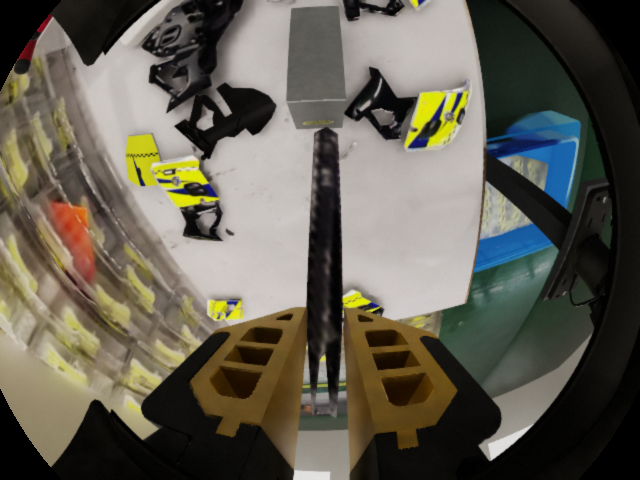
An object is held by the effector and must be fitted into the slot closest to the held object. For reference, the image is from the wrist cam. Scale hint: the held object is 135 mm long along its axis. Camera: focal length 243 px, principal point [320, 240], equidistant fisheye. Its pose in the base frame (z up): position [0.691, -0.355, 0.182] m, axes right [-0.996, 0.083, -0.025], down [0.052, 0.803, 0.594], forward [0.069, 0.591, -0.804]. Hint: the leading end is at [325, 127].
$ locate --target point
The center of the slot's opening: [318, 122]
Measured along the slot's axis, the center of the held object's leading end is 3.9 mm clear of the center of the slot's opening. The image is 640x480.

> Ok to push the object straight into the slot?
No. Tilt the object's tail end 12 degrees away from the camera, pivoting on its leading end. Shift the object 3.4 mm left and 2.6 mm away from the camera. Then guide it straight in.

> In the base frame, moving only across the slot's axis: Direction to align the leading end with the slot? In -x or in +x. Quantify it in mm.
+x, 3.5 mm

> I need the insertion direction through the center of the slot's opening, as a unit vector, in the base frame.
[-0.04, -0.84, -0.55]

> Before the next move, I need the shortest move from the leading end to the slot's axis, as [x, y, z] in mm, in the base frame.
[3.5, 1.2, -2.1]

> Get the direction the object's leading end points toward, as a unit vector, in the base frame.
[-0.05, -0.71, -0.70]
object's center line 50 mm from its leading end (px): [325, 228]
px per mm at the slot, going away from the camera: 0.8
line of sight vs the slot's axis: 66 degrees
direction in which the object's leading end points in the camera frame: [0.00, -0.99, 0.15]
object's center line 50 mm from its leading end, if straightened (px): [327, 230]
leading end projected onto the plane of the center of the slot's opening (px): [325, 120]
